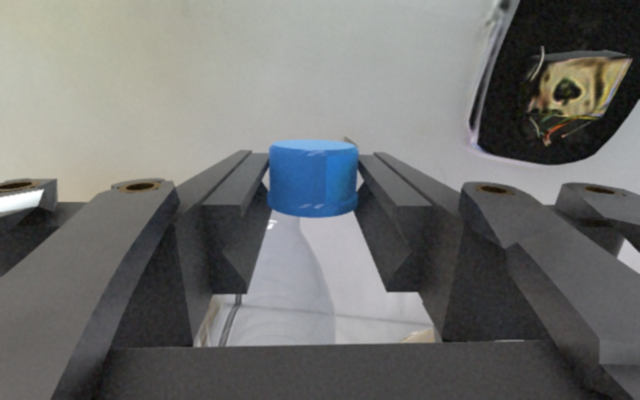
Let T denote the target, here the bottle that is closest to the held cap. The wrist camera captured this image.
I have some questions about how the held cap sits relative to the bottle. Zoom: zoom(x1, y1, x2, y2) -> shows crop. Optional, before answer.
zoom(180, 40, 450, 310)
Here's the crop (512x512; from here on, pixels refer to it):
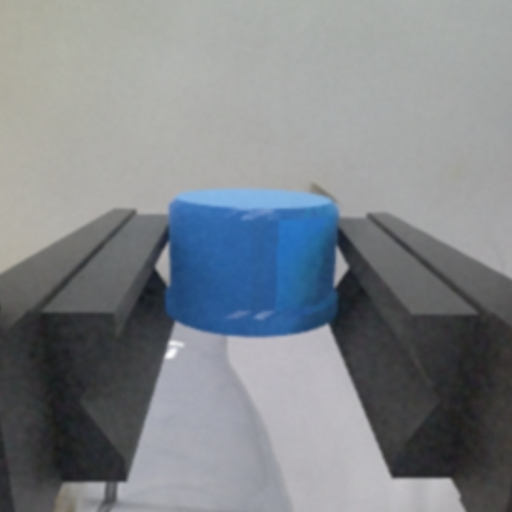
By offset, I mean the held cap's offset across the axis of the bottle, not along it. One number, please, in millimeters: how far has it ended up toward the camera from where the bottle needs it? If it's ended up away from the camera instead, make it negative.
+7.1 mm
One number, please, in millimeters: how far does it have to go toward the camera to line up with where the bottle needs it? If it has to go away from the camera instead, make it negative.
-7.1 mm
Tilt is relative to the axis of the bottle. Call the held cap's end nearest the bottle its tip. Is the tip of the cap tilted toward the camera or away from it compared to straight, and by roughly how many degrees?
Toward the camera, 16.8°
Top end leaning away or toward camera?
away
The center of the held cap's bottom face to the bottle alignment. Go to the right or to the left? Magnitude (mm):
17.0 mm left
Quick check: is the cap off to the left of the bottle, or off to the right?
It's off to the right.
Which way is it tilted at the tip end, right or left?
right
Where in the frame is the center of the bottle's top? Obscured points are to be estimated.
[166, 317]
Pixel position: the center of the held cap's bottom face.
[251, 306]
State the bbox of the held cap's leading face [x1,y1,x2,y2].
[166, 282, 336, 337]
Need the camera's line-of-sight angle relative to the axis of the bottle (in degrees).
53.5
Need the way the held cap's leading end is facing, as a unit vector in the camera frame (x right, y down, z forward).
[-0.03, 0.95, 0.31]
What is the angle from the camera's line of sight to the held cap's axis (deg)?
71.5
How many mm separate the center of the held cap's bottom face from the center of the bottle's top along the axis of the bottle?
8.5 mm
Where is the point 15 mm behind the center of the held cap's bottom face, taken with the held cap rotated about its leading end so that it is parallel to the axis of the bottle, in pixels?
[257, 237]
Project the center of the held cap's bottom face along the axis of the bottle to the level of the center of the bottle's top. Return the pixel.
[248, 340]
